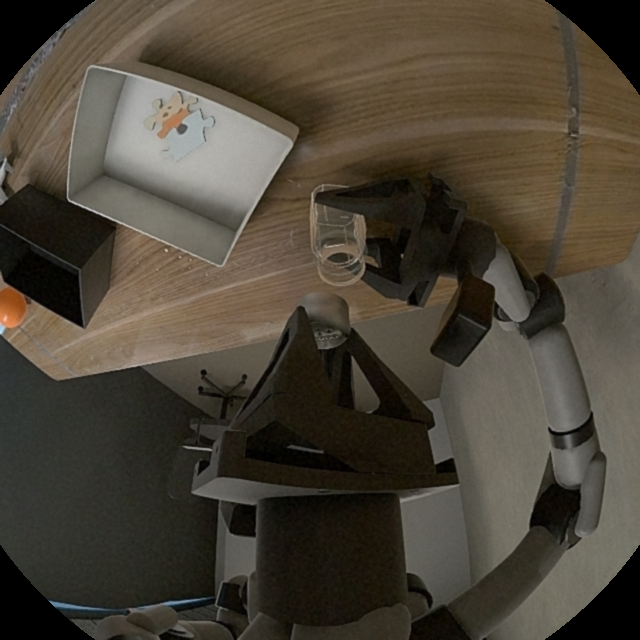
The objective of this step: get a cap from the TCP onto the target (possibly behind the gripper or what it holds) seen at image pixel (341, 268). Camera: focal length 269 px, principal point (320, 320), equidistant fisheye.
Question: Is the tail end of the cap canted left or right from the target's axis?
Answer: Left

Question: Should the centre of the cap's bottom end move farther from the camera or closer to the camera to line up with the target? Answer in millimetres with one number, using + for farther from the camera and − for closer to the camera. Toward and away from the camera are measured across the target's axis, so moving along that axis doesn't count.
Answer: -17.8

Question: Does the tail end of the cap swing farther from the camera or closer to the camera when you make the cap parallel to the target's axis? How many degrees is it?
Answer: 3° closer

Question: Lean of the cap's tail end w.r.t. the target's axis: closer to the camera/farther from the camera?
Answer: Farther
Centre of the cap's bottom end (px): (322, 309)
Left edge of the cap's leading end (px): (296, 310)
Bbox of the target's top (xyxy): [317, 249, 365, 286]
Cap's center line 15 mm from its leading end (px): (321, 329)
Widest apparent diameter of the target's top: 47 px
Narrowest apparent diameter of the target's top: 37 px
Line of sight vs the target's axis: 38°
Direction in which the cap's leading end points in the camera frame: [0.04, -0.79, 0.62]
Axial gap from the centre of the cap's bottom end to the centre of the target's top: 18.0 mm
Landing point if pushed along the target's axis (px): (322, 290)
